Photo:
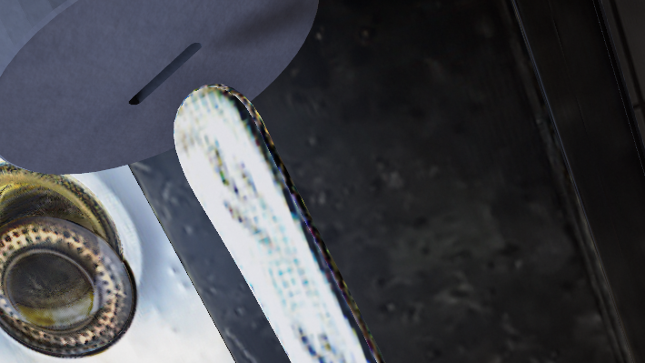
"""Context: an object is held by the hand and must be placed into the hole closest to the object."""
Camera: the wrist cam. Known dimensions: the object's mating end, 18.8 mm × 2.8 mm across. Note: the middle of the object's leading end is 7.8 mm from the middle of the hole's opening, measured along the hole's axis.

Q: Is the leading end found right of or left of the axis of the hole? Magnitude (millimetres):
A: 3.2 mm right
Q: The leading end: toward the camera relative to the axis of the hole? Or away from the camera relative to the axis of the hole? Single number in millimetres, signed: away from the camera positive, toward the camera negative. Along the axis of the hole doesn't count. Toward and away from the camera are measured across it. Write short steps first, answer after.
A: Leading end at (193,91), hole at (164,74)
Gap along the axis ≈ 7.8 mm
Pushed straight in, it lands at (174,58)
Its miss has a component of 9.6 px toward the camera
Scale that way ≈ 2.56 px/mm
Offset = 9.6 / 2.56 = 3.8 mm
Answer: -3.8
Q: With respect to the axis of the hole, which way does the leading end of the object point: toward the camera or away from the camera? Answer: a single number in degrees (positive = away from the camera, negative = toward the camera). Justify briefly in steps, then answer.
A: If it were straight, the object would be seen about 64° from end-on
It's seen about 69° from end-on
Its tail end leans 69 - 64 = 5° away from the camera, so its leading end points toward the camera
Answer: -5
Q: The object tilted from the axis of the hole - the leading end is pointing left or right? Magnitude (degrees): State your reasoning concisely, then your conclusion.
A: Leading end at (193,91)
50 mm back along its center line: (319,331)
If it were straight, that would be at (326,325)
The difference has a component of 8.7 px left
At about 5.82 px/mm, that's 8.7 / 5.82 = 1.5 mm
Its tail end leans asin(1.5 / 50) = 2° that way, so its leading end points right
Answer: 2 degrees right
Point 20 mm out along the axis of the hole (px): (212,159)
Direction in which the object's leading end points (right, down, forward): [-0.47, -0.86, 0.18]
